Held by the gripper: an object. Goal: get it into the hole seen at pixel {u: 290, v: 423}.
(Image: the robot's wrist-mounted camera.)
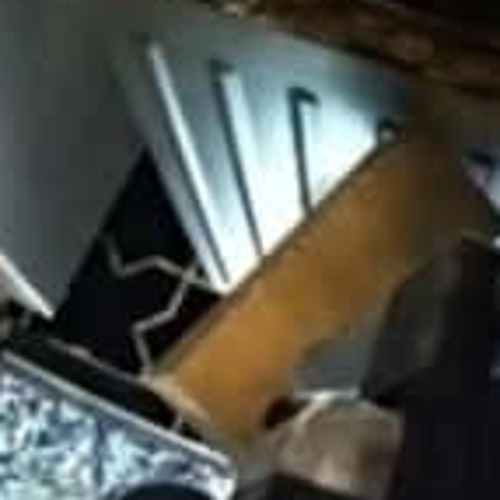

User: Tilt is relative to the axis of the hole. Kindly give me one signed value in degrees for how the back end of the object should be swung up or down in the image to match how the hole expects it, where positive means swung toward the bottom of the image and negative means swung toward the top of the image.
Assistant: +3°

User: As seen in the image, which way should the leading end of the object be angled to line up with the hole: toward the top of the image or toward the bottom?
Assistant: top

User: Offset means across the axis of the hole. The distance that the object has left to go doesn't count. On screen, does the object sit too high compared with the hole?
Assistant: Yes

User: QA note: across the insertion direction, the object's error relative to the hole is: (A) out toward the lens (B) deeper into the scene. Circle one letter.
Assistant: A

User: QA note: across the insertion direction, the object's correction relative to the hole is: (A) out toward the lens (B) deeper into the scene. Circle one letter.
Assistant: B

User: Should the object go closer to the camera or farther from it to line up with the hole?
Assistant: Farther
